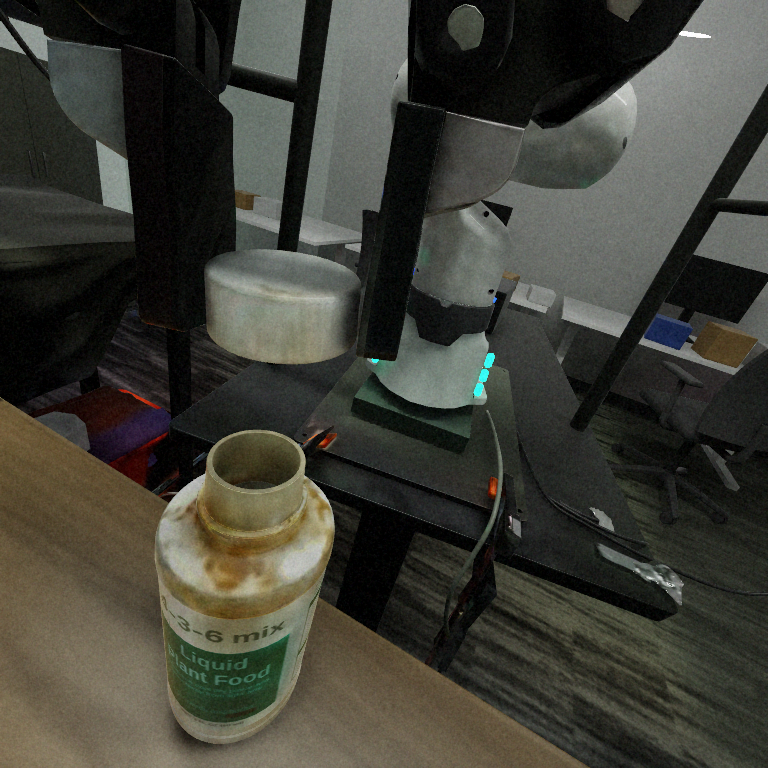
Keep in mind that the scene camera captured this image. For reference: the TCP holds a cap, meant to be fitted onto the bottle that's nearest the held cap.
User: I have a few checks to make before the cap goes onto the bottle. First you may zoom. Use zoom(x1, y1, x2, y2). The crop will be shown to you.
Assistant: zoom(50, 200, 430, 580)
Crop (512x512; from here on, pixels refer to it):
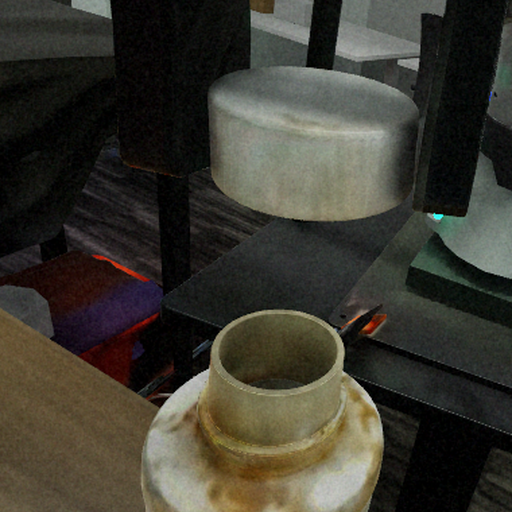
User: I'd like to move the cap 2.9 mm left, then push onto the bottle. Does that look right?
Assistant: No. Tilt the cap's rear end 4 degrees right and 3 degrees away from the camera, pivoting on its lower end. Then make that move, and guide it straight on.
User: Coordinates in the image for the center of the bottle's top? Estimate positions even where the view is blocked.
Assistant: [280, 347]
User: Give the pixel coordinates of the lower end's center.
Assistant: [317, 174]
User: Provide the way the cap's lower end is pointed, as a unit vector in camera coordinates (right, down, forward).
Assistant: [-0.17, 0.83, 0.53]
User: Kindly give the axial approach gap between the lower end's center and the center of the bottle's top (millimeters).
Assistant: 32.0
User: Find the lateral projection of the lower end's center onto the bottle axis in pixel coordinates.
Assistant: [295, 171]
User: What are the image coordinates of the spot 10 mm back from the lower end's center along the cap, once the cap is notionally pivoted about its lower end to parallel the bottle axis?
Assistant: [324, 104]
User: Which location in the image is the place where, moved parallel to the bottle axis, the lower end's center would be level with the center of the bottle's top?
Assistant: [298, 347]
